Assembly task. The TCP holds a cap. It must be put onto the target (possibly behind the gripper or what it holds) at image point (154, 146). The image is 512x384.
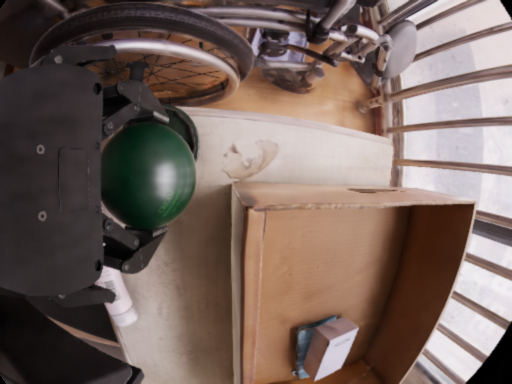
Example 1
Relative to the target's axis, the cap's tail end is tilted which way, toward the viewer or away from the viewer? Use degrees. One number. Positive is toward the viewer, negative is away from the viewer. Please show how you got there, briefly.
If it were straight, the cap would be seen about 19° from end-on
It's seen about 17° from end-on
Its tail end leans 19 - 17 = 2° toward the viewer, so its leading end points away from the viewer
Answer: 2
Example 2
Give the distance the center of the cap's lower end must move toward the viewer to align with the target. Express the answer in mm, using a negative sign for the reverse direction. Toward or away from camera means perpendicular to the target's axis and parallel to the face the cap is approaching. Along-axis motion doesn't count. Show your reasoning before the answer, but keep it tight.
Leading end at x=145, y=175, target at x=154, y=146
Gap along the axis ≈ 26.4 mm
Pushed straight on, it lands at x=155, y=173
Its miss has a component of 0.8 px toward the viewer
Scale that way ≈ 1.13 px/mm
Offset = 0.8 / 1.13 = 0.7 mm
Answer: -0.7
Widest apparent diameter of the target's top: 84 px
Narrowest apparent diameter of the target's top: 76 px
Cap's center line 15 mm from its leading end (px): x=138, y=176
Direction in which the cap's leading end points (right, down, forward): [-0.22, -0.10, 0.97]
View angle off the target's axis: 17 deg
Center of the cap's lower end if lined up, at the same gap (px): x=144, y=144
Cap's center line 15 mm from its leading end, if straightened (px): x=137, y=177
